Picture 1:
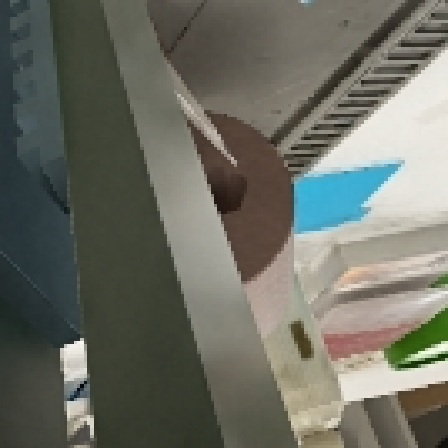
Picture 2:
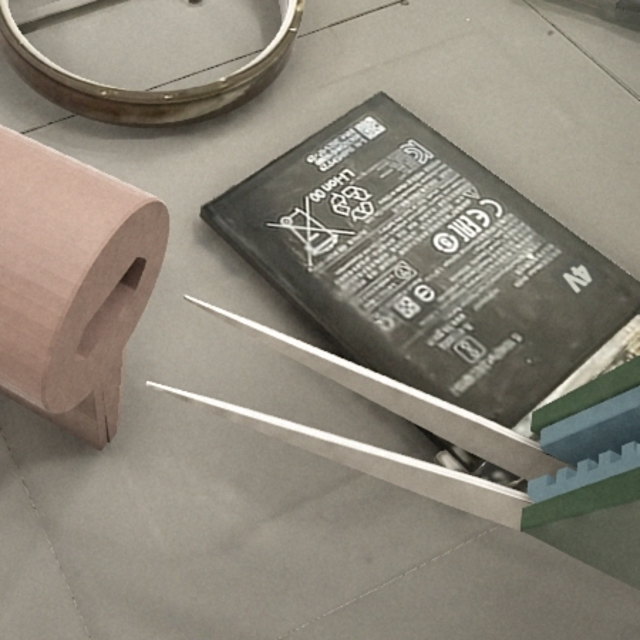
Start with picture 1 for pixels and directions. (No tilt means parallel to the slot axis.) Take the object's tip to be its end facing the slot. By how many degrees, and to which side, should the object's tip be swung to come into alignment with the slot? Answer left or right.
10 degrees, left

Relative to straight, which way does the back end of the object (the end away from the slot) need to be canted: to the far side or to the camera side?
Camera side
